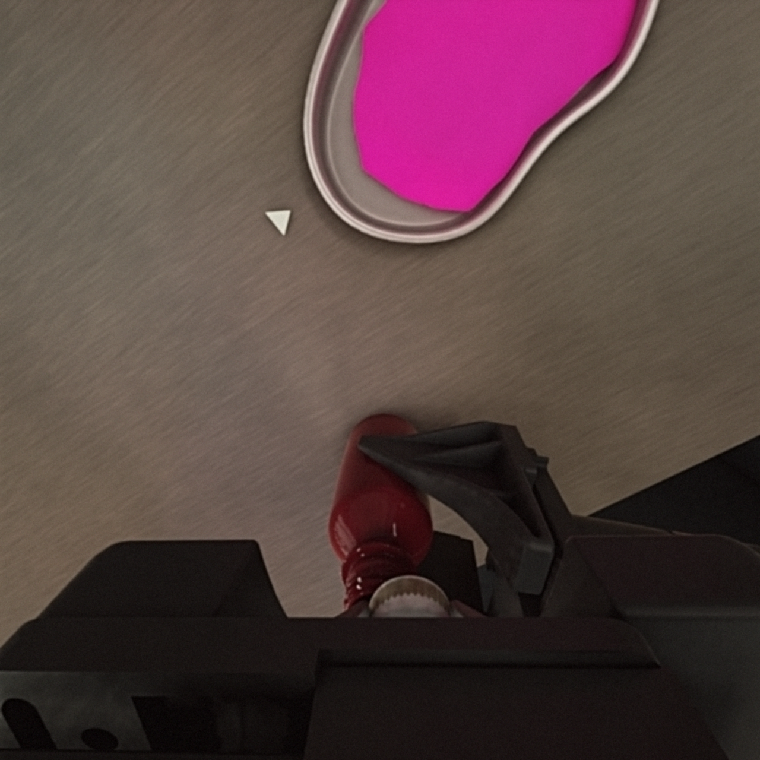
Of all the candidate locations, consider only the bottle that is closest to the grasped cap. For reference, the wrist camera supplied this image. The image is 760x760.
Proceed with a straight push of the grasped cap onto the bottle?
Not yet. Swing the grasped cap's tail end 12 degrees away from the camera, pivoting on its leading end. Move the grasped cap 12.4 mm left and 8.8 mm away from the camera. Then slide it straight on.
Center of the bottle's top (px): x=376, y=614
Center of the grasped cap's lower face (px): x=409, y=613
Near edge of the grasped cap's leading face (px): x=409, y=575
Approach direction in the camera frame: [0.03, -0.32, 0.95]
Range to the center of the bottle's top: 18.3 cm
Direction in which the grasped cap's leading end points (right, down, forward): [0.03, -0.12, 0.99]
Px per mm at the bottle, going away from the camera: 1.9
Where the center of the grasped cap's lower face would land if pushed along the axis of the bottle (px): x=408, y=597
